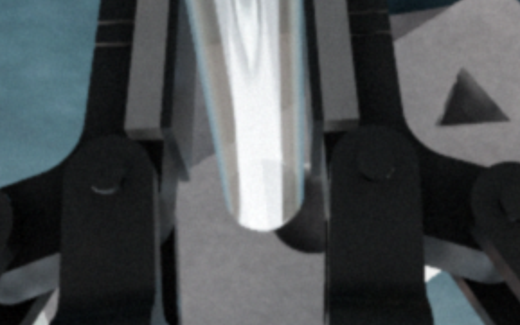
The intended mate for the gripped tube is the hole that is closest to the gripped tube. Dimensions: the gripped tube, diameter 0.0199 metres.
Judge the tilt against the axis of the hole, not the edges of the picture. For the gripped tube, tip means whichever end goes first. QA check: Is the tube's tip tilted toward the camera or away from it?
The tip is tilted 7.4° toward the camera.

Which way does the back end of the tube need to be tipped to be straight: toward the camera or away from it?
The back end needs to be tipped toward the camera.

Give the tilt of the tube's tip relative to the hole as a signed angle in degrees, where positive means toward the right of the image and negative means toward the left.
-4.0°

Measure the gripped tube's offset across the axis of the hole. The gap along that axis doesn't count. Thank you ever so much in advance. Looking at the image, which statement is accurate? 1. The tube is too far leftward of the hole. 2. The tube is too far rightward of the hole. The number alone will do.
1

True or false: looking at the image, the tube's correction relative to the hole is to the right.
True

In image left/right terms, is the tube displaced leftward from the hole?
Yes

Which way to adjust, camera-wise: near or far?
Near.

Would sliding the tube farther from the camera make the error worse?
Yes
